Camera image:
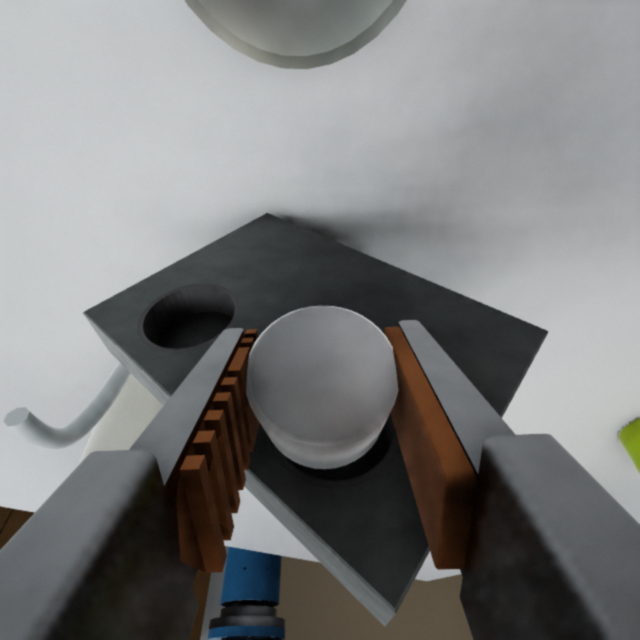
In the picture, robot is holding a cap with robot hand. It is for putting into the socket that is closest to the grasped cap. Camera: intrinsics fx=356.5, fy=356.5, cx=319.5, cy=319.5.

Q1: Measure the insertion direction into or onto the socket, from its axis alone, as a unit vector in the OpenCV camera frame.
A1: [0.03, 0.71, 0.70]
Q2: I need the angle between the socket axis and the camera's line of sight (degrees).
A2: 30 degrees
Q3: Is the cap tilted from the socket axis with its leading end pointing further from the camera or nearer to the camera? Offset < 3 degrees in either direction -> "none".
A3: Further
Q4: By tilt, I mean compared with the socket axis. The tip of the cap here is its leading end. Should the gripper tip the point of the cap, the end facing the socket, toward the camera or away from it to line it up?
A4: Toward the camera
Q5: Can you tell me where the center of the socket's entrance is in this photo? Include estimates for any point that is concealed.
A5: [333, 419]
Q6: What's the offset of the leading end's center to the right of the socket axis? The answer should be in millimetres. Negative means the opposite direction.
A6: -2
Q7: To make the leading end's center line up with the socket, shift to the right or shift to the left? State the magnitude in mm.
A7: Right, 2 mm
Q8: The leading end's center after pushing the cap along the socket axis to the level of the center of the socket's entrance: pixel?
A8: [324, 422]
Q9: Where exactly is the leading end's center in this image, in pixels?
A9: [323, 402]
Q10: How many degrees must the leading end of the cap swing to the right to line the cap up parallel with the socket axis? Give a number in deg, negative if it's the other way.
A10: 0
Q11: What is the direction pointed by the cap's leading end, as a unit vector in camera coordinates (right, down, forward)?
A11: [0.03, 0.52, 0.86]
